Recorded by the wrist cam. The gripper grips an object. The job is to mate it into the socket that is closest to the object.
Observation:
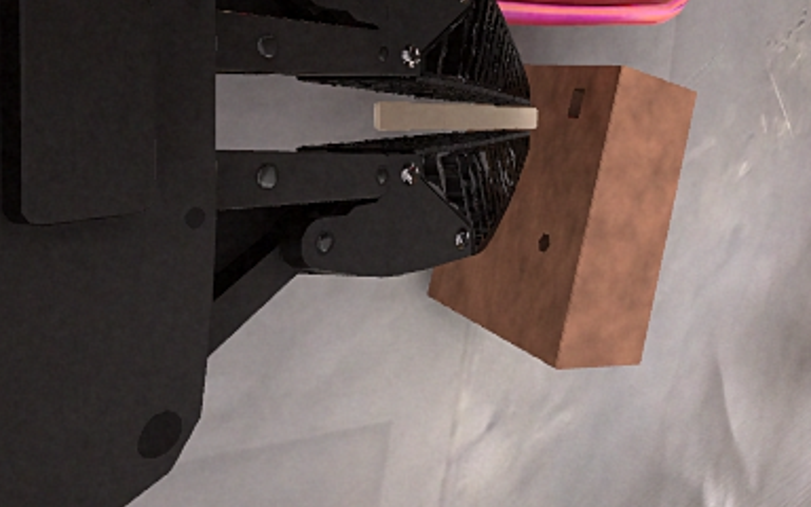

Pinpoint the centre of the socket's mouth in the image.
x=576, y=103
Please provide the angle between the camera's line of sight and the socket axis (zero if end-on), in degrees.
57
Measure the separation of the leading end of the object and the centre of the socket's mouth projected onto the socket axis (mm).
10.6
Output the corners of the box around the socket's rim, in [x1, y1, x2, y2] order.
[568, 87, 584, 118]
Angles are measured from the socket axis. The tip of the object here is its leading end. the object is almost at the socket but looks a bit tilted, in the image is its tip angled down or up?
its tip is angled up.
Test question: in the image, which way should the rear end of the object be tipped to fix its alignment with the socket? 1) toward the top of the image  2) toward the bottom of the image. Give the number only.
1
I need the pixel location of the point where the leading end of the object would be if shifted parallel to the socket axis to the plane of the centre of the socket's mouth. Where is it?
x=563, y=125
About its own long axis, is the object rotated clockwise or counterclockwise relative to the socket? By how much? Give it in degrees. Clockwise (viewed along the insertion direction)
Hard to tell from this view: probably between 19° clockwise and 20° counterclockwise. I'd look again from closer, or from another side.
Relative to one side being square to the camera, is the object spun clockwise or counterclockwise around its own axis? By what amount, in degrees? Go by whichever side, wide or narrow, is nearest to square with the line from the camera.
Can't tell exactly from this view: probably between 26° clockwise and 14° counterclockwise. I'd look again from closer, or from another side.
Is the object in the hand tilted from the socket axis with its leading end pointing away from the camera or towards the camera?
Away
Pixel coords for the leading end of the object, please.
x=534, y=118
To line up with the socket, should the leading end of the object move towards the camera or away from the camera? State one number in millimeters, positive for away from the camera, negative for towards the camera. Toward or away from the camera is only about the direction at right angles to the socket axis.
-3.4
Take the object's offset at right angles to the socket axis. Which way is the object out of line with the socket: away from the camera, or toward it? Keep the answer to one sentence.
It is out of line away from the camera.
